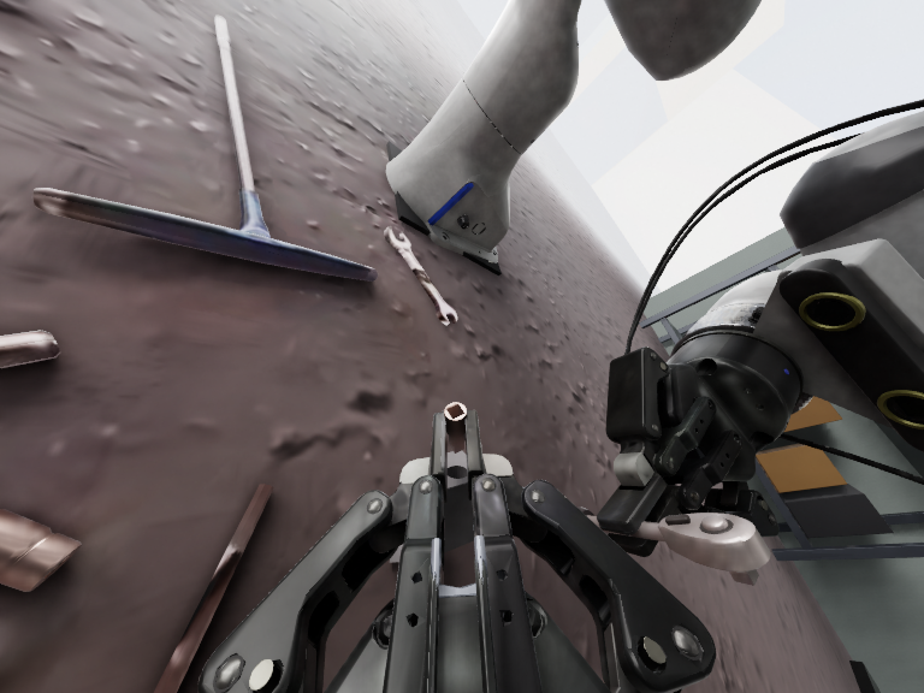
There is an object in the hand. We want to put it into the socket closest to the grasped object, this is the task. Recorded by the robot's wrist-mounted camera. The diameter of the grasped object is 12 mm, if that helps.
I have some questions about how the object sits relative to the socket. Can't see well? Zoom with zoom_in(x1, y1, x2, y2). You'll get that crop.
zoom_in(410, 350, 540, 480)
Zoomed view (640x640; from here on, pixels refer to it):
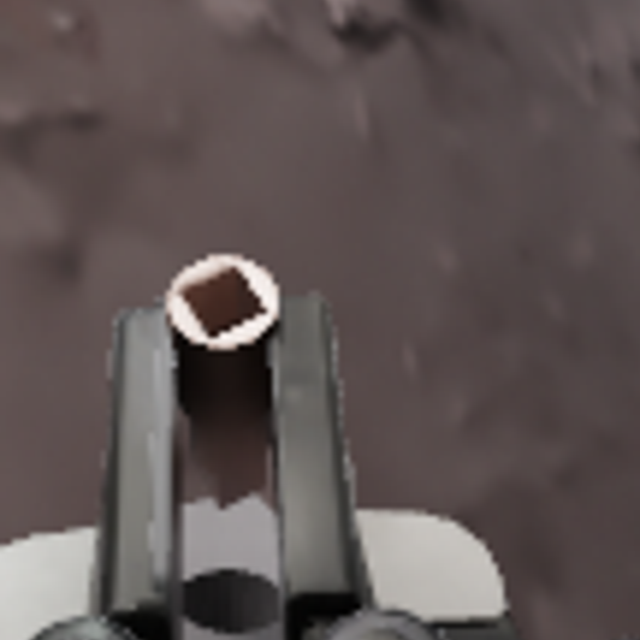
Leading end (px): (231, 479)
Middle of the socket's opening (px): (230, 600)
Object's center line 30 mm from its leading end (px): (224, 324)
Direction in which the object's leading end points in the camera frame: [0.01, 0.76, 0.65]
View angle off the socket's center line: 58°
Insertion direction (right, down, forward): [-0.04, 0.99, 0.15]
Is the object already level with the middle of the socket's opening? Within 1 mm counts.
No
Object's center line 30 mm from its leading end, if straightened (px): (241, 232)
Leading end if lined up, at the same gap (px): (235, 482)
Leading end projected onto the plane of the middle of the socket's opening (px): (226, 596)
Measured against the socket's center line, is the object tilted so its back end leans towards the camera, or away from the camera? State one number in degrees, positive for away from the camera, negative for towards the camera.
-32
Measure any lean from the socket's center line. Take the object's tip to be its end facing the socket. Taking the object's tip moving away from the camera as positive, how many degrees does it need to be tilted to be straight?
-32°
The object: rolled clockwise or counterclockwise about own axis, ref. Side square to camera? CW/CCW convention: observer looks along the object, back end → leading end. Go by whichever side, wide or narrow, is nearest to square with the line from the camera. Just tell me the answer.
Counterclockwise
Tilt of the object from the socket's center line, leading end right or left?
Right
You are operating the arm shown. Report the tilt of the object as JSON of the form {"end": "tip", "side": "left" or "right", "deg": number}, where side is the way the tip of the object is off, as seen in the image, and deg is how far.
{"end": "tip", "side": "right", "deg": 3}
